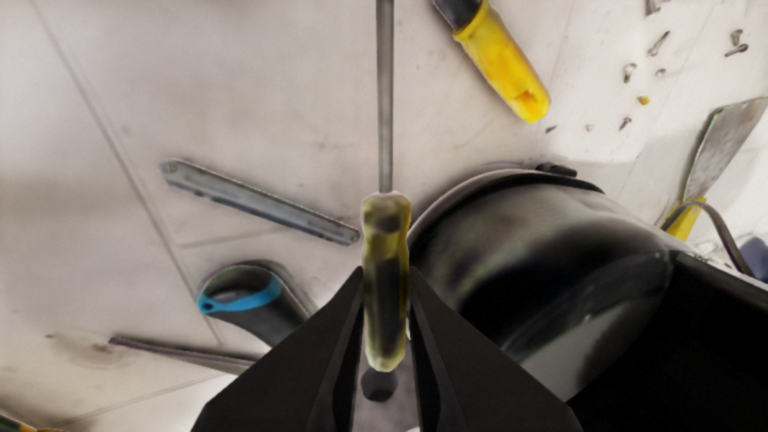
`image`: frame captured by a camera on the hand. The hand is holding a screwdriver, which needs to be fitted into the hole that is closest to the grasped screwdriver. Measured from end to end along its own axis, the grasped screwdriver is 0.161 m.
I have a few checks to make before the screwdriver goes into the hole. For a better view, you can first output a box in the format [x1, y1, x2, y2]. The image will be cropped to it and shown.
[280, 192, 520, 432]
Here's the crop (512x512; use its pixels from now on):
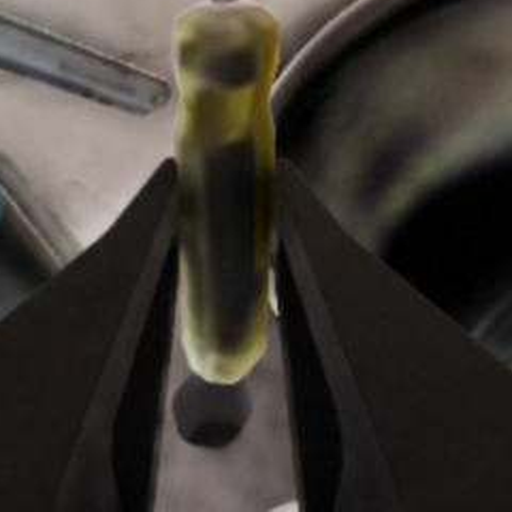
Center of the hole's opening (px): (212, 404)
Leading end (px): (224, 360)
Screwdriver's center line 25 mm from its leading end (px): (223, 281)
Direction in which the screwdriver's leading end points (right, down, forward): [0.00, 0.92, 0.38]
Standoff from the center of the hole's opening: 39.8 mm
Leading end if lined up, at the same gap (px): (207, 320)
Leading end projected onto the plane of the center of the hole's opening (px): (226, 444)

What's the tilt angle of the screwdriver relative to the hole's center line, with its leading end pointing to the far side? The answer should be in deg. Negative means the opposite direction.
-8

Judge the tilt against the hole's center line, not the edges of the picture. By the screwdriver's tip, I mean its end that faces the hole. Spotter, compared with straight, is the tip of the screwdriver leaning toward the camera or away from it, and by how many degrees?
Toward the camera, 8°

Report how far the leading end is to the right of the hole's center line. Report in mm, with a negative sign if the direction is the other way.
3.6

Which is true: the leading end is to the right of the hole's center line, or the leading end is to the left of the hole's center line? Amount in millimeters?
Right, 3.6 mm

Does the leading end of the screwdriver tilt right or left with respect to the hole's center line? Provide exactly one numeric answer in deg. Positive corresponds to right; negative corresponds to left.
-1

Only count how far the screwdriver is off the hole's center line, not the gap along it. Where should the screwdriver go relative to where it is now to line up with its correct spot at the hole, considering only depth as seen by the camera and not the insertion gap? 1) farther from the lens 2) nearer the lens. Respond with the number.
1

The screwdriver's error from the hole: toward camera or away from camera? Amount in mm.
Toward camera, 10.6 mm.
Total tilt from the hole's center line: 8°
